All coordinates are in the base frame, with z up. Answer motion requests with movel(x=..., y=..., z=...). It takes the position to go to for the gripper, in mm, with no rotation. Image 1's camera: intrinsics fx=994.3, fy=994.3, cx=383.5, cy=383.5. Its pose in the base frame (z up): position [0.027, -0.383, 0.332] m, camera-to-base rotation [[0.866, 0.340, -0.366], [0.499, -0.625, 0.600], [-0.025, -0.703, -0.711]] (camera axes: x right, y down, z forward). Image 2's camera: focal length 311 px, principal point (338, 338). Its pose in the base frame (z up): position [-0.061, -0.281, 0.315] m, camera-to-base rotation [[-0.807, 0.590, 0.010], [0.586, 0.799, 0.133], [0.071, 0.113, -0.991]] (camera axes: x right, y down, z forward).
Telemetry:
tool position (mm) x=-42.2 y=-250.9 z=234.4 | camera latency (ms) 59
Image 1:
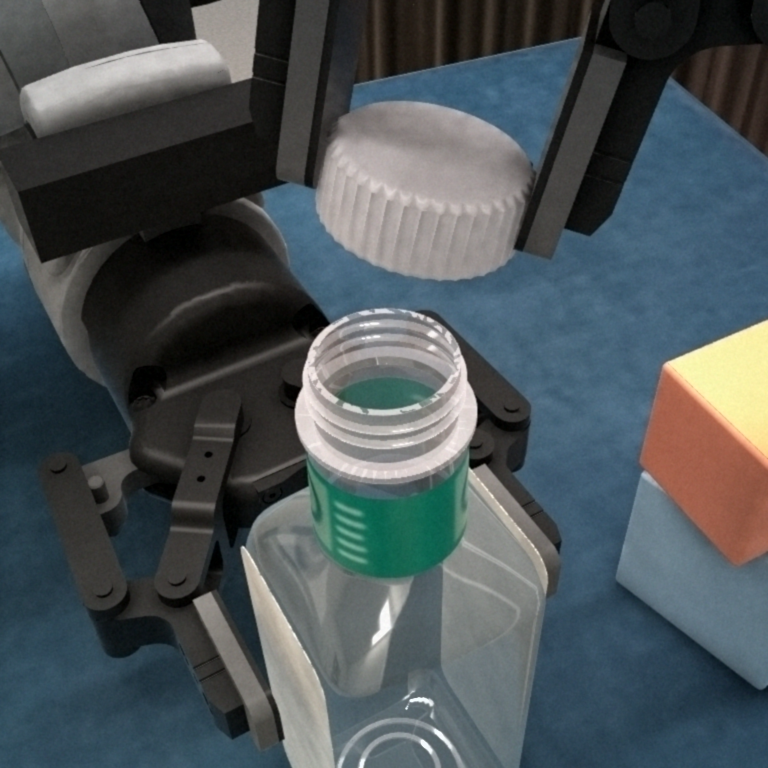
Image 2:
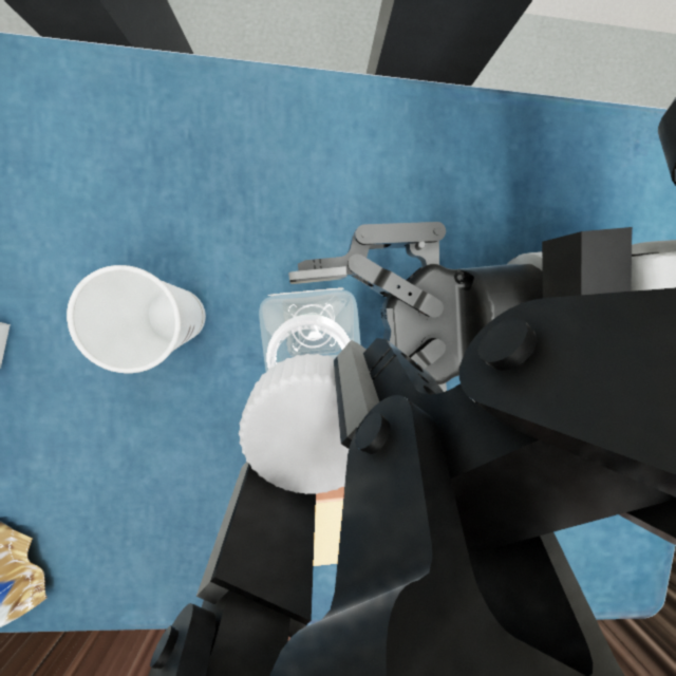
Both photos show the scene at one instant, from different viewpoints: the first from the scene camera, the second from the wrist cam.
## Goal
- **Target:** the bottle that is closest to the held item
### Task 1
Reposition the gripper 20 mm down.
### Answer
movel(x=-42.2, y=-250.9, z=214.4)

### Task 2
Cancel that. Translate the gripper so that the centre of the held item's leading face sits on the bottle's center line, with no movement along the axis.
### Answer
movel(x=-45.8, y=-258.1, z=234.4)
